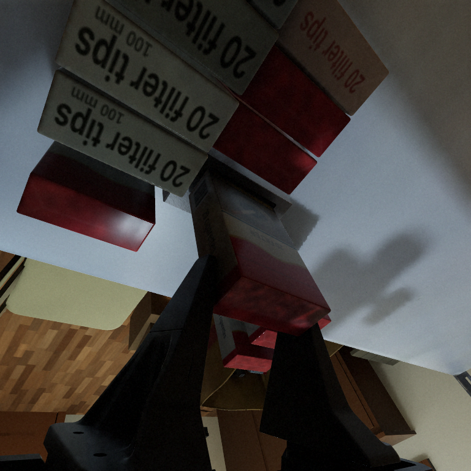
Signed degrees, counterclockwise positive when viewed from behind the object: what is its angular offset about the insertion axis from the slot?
-1.5
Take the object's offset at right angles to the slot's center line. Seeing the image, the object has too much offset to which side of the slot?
The left
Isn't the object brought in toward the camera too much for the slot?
Yes
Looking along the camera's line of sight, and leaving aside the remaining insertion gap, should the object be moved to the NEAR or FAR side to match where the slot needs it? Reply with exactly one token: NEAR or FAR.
FAR
